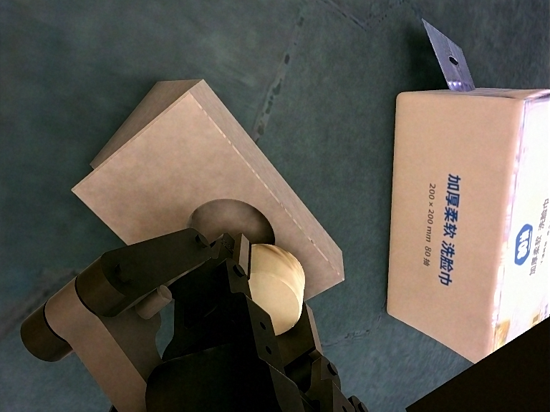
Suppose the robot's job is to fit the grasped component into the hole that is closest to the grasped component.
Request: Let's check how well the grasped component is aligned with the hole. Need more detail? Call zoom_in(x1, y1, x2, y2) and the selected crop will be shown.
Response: zoom_in(130, 132, 410, 412)
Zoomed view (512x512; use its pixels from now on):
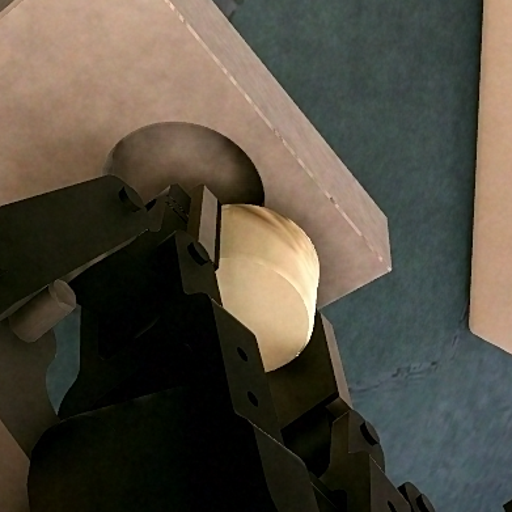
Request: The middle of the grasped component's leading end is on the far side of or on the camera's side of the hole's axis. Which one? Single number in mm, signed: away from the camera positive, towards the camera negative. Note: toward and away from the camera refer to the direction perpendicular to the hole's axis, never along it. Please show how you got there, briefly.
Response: Leading end at [244, 266], hole at [181, 196]
Gap along the axis ≈ 3.0 mm
Pushed straight in, it lands at [245, 259]
Its miss has a component of 44.8 px away from the camera
Scale that way ≈ 3.22 px/mm
Offset = 44.8 / 3.22 = 13.9 mm
Answer: +13.9
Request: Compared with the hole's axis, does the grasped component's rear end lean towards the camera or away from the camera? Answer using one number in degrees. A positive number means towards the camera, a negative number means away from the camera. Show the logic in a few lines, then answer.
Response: If it were straight, the grasped component would be seen about 37° from end-on
It's seen about 38° from end-on
Its rear end leans 38 - 37 = 1° away from the camera, so its leading end points towards the camera
Answer: -1
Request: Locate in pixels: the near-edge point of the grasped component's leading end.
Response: [262, 207]
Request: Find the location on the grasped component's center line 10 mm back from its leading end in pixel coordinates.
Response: [239, 291]
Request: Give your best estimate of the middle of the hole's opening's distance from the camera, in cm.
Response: 19.5 cm
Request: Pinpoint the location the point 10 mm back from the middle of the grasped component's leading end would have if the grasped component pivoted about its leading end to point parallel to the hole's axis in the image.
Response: [239, 291]
